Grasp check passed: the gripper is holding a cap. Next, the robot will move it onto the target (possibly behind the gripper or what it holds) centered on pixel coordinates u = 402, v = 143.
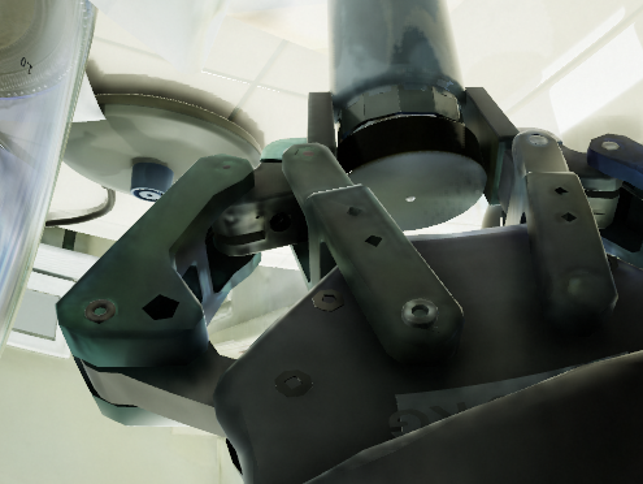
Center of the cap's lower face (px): (405,161)
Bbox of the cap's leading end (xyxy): [329, 114, 479, 199]
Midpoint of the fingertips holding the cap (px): (395,117)
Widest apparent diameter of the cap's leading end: 152 px
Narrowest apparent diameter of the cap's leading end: 82 px
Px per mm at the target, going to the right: 3.4
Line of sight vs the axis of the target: 63.4 deg
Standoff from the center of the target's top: 6.0 mm
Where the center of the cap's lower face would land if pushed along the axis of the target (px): (403,143)
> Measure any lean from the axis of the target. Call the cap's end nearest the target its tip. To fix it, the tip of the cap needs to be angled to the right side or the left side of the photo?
It needs to be angled to the right side.
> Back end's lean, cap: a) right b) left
a
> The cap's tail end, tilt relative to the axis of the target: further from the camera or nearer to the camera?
Nearer
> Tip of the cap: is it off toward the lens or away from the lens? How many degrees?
Away from the lens, 8.5°
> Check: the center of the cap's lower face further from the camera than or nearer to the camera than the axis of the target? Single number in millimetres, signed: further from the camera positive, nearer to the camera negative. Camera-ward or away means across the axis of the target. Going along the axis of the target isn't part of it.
0.0
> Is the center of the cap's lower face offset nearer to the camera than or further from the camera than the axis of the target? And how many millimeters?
0.0 mm
